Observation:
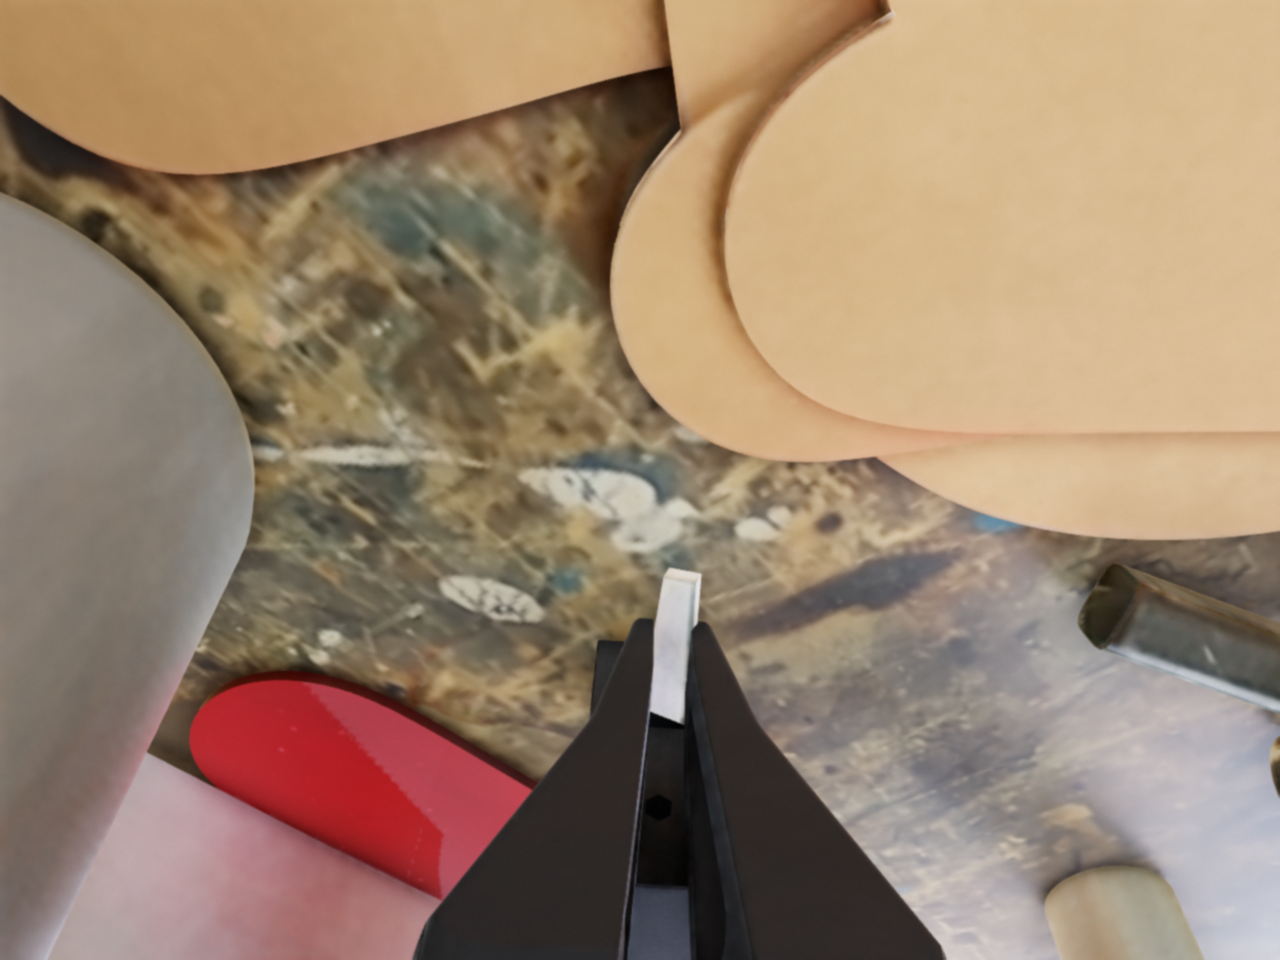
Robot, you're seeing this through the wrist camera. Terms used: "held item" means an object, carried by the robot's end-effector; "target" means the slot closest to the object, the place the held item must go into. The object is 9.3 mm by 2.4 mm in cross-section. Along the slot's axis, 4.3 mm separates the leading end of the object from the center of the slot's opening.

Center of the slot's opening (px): (661, 716)
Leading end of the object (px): (664, 712)
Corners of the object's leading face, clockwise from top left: (645, 698), (689, 716), (684, 726), (640, 707)
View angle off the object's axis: 37°
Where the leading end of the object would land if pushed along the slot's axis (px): (663, 726)
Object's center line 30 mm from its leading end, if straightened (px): (675, 599)
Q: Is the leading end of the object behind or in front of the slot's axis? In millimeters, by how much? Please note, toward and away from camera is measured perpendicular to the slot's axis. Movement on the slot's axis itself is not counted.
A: In front, 2.3 mm
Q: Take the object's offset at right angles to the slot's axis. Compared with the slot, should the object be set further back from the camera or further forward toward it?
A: Further back
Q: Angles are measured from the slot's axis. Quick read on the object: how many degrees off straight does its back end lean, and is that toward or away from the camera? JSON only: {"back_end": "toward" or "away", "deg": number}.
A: {"back_end": "toward", "deg": 2}
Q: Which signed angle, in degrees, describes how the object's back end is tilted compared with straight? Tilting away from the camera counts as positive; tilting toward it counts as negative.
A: -2°
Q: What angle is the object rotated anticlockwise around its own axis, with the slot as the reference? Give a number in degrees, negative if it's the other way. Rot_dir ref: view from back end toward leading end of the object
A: -23
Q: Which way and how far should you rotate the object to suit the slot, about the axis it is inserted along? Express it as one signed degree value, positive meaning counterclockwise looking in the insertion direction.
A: +23°
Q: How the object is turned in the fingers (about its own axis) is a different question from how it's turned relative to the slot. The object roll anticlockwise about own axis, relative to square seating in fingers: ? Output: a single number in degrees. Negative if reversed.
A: -23
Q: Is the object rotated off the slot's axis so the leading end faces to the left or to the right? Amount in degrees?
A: Left, 1°
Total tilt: 2°
